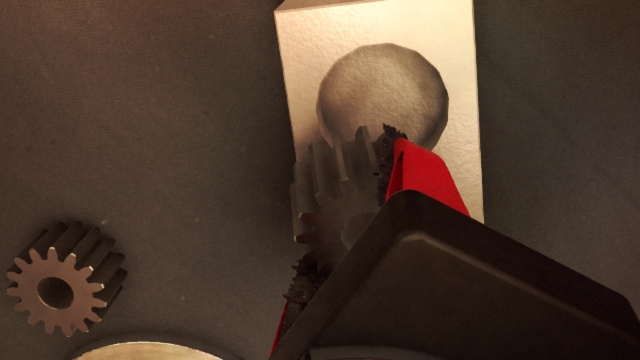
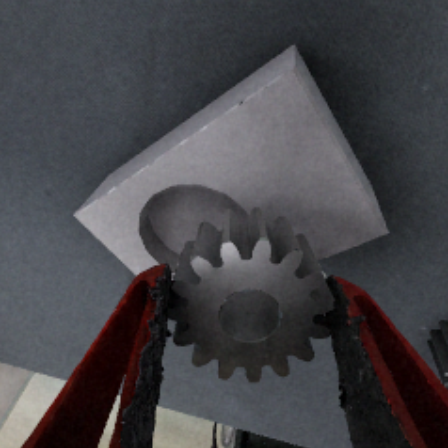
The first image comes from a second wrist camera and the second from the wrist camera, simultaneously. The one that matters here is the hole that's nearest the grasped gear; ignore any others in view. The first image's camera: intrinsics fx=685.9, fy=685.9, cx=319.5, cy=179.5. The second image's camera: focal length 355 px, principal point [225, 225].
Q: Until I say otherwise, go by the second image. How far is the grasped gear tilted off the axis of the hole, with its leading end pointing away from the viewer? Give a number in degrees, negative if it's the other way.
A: 17
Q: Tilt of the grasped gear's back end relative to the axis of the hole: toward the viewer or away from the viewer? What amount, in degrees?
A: Toward, 17 degrees
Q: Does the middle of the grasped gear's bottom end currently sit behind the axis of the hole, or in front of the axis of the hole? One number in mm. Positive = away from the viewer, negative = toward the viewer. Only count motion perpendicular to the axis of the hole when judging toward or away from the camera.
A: -6.4
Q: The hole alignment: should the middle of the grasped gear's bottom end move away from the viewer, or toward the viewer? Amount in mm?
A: Away, 6.4 mm
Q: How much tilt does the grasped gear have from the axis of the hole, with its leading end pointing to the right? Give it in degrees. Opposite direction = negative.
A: -4
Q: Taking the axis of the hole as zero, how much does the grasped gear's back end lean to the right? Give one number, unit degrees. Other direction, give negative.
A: 4
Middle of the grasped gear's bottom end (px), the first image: [356, 181]
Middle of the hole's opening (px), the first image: [381, 109]
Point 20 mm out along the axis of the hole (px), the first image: [380, 128]
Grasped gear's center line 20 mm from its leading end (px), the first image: [364, 221]
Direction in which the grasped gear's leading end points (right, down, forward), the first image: [-0.09, -0.59, 0.80]
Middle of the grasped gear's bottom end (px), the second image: [246, 270]
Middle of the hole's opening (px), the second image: [196, 237]
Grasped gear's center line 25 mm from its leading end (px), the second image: [250, 316]
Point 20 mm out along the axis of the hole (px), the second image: [183, 274]
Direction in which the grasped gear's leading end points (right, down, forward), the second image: [0.02, -0.34, 0.94]
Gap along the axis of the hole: 17.8 mm
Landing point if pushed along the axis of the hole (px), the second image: [251, 236]
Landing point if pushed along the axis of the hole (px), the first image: [358, 161]
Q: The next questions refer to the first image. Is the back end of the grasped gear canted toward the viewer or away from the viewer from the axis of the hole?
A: Away
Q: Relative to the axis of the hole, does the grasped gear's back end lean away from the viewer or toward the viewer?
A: Away
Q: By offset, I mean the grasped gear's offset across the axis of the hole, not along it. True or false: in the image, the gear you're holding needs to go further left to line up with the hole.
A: False
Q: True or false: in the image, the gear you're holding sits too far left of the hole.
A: True
